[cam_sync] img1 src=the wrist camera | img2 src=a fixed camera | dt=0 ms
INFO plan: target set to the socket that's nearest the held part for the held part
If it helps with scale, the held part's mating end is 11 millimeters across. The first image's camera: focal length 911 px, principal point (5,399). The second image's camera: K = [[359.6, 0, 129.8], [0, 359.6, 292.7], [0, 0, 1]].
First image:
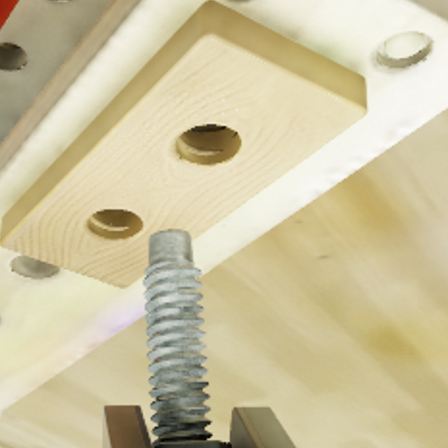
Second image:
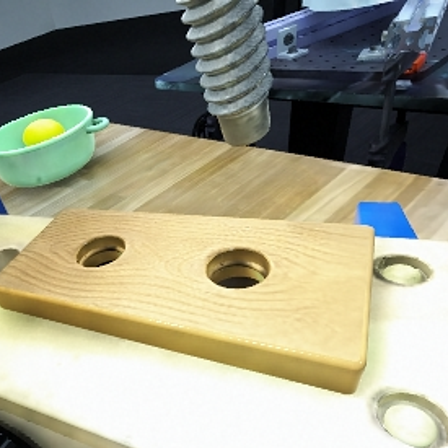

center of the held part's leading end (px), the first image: (169,235)
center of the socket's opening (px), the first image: (208,146)
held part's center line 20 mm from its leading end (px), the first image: (175,334)
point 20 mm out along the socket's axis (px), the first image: (207,227)
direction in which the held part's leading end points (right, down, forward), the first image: [-0.03, -0.98, 0.17]
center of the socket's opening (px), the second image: (237,267)
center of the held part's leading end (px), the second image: (247,134)
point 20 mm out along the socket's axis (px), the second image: (234,184)
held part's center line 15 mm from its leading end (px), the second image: (229,51)
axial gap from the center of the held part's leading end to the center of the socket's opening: 25.3 mm
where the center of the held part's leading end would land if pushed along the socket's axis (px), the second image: (248,242)
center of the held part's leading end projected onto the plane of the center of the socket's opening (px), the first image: (172,129)
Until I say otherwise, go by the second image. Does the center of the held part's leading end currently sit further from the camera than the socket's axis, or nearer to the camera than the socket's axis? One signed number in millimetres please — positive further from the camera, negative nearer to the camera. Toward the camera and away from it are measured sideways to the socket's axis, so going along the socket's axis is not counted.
8.9
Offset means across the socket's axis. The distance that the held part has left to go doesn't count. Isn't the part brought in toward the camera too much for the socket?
No
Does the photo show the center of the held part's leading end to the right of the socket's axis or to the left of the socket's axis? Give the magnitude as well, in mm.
right, 2.6 mm
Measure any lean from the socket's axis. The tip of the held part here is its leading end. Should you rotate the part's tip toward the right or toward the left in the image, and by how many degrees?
Toward the left, 10°
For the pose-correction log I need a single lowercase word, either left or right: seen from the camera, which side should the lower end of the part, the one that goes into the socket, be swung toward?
left
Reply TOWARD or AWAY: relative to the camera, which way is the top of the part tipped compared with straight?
TOWARD
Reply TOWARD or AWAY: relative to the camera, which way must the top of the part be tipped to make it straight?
AWAY
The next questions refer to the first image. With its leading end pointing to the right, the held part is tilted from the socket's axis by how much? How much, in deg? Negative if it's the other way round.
-5
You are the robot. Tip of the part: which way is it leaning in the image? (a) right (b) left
b
